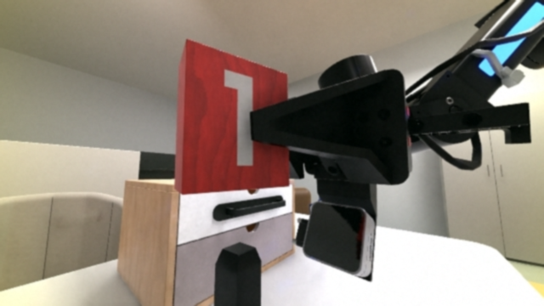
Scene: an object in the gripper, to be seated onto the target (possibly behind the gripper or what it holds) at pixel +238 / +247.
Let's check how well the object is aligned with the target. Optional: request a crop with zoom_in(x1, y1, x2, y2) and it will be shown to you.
zoom_in(100, 66, 340, 306)
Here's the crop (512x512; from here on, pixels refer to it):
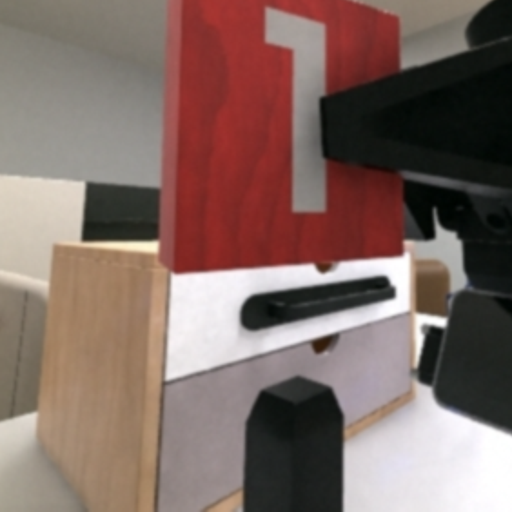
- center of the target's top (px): [295, 387]
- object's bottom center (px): [286, 259]
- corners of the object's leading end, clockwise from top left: [157, 263], [353, 250], [405, 256], [173, 275]
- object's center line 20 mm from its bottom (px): [287, 151]
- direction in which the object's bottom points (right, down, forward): [0.01, 1.00, -0.09]
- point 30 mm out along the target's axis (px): [299, 213]
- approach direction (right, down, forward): [0.00, 0.99, -0.11]
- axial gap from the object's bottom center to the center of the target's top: 22 mm
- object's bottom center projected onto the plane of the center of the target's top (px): [283, 383]
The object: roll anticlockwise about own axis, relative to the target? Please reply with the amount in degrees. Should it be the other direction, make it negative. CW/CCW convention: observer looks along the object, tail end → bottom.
-13
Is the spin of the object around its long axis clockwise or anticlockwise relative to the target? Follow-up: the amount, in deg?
clockwise, 13 deg
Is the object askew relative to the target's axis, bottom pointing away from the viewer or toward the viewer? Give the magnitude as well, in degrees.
away, 1 deg
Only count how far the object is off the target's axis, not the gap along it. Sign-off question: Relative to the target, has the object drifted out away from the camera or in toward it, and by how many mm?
Out away from the camera, 2 mm
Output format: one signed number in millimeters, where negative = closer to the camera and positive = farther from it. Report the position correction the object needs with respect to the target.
-2
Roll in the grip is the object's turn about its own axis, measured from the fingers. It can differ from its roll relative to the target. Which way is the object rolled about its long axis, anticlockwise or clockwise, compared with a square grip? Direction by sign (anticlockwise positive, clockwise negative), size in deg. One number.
-14
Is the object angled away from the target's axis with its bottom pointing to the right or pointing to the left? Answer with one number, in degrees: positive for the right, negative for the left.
1
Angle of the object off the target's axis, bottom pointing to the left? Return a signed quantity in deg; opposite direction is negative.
-1
